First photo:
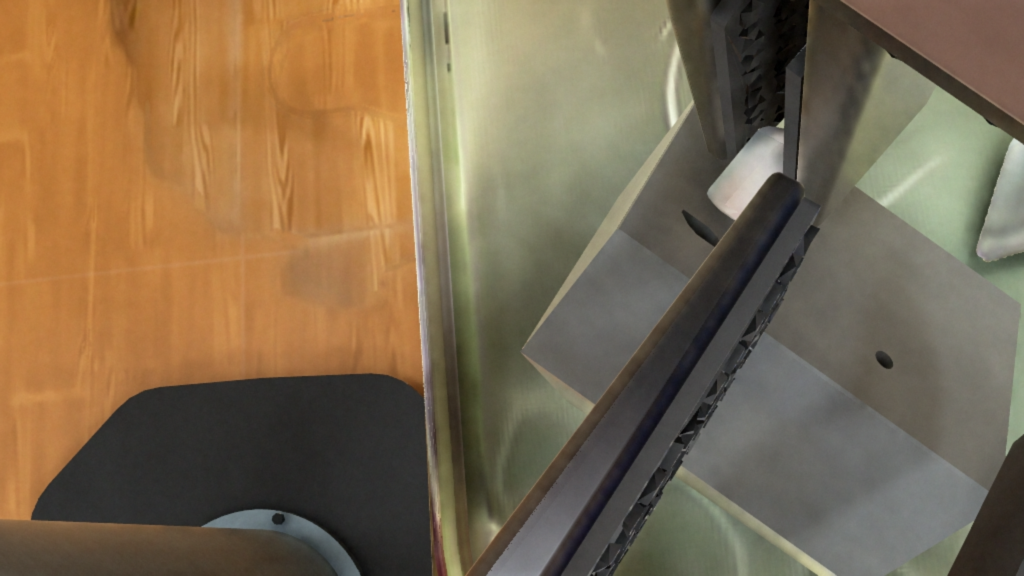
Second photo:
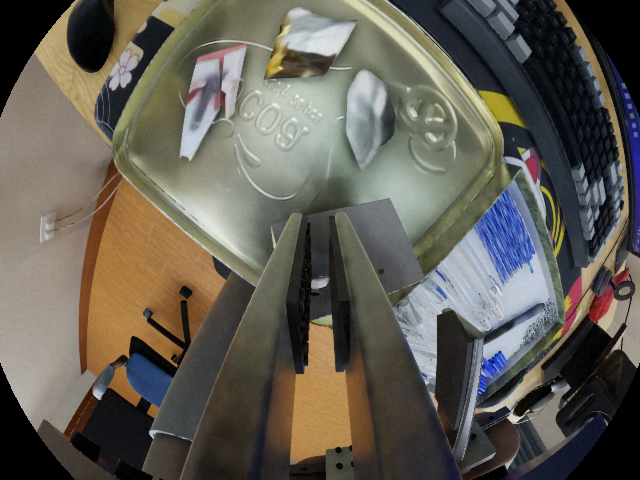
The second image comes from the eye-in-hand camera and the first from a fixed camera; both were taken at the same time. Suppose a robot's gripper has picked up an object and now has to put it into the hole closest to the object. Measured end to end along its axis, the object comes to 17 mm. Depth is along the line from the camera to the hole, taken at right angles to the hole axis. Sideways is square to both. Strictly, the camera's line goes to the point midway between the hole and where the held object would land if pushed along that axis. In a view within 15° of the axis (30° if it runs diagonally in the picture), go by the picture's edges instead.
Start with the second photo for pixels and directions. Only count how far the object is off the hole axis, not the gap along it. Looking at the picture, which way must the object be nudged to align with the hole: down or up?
Down
